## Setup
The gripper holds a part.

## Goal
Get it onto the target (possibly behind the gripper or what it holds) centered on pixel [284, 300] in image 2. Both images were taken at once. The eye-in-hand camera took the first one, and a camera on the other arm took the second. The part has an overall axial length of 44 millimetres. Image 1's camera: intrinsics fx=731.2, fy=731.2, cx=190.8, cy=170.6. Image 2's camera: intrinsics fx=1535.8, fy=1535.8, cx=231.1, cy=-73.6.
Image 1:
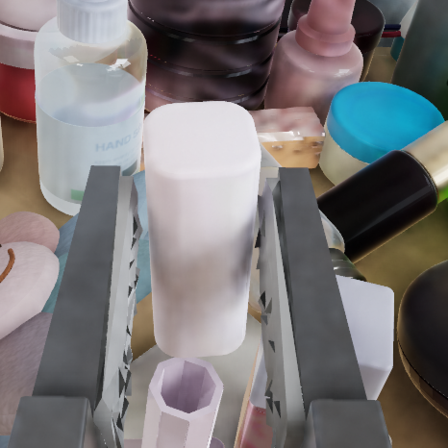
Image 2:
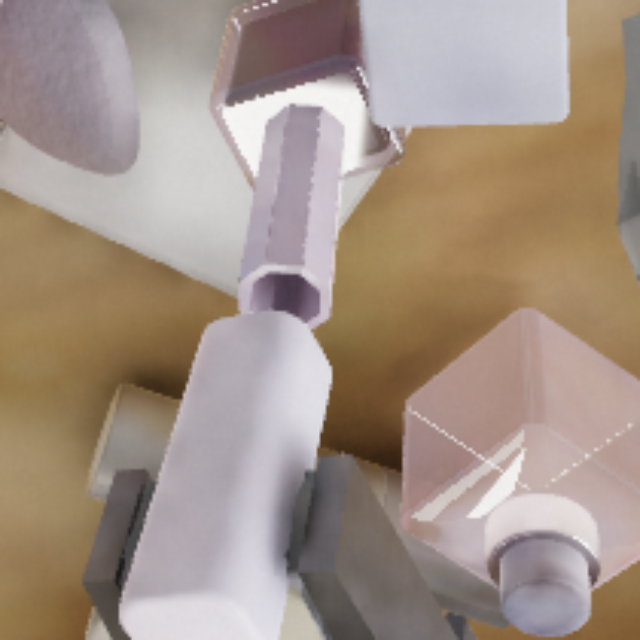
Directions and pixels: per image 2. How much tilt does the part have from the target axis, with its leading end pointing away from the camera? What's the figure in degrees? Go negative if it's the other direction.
-3
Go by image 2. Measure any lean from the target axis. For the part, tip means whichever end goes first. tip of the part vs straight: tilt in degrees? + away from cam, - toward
-3°
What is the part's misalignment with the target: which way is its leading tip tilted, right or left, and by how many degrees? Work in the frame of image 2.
Right, 5 degrees
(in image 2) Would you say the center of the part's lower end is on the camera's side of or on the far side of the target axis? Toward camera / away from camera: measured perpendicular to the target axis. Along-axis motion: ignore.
camera's side
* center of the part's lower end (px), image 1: (198, 319)
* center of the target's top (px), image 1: (186, 386)
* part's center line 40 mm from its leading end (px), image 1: (200, 152)
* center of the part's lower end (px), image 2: (267, 355)
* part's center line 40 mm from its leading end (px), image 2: (200, 615)
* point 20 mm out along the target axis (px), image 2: (270, 403)
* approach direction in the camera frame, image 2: [0.12, -0.48, 0.87]
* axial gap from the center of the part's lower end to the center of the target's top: 0.0153 m
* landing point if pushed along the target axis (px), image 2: (278, 278)
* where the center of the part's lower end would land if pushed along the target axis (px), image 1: (189, 367)
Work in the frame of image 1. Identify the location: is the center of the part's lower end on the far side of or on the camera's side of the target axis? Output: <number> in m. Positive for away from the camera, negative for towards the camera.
0.0042
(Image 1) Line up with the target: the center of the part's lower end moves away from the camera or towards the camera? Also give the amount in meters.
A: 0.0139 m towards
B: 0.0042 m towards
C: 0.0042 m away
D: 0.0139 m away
B
